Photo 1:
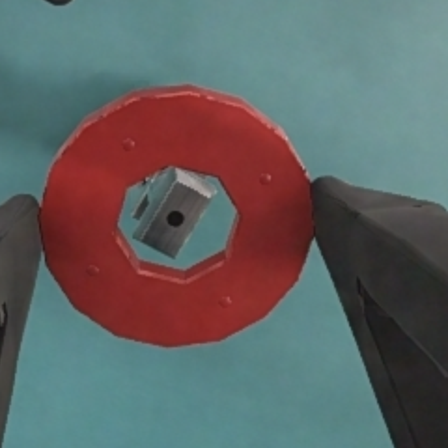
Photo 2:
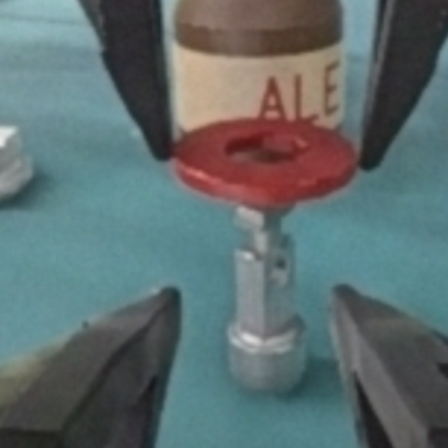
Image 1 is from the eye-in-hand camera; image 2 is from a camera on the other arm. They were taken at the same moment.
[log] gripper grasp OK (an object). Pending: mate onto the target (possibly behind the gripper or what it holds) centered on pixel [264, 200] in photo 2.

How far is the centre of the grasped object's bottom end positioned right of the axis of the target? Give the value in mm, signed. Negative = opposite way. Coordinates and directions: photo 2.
0.1
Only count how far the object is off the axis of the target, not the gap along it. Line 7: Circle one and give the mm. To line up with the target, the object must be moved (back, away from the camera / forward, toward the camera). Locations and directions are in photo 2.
Back, away from the camera, 5.9 mm
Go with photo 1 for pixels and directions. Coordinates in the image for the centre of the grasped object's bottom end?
[176, 213]
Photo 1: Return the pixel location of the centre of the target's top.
[175, 218]
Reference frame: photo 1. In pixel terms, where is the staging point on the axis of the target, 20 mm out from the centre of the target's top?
[183, 266]
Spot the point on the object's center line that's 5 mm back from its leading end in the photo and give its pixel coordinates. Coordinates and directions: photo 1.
[177, 225]
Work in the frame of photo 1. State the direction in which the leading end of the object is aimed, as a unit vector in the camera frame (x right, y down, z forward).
[-0.05, -0.28, 0.96]
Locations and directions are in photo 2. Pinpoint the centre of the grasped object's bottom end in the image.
[264, 166]
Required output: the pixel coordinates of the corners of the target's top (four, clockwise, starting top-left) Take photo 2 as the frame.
[236, 207], [267, 187], [292, 194], [261, 215]
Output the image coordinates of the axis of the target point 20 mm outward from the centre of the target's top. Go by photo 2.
[263, 126]
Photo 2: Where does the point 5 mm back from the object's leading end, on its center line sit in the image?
[265, 146]
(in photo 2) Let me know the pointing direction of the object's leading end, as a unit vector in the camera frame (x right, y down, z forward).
[-0.02, 0.86, 0.51]
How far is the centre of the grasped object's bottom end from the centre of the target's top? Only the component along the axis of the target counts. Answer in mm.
12.3 mm
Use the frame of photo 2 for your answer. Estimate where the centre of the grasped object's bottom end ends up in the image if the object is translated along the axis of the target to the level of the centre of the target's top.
[265, 211]
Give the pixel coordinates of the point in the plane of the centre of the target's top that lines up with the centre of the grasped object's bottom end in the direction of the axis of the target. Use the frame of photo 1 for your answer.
[172, 187]
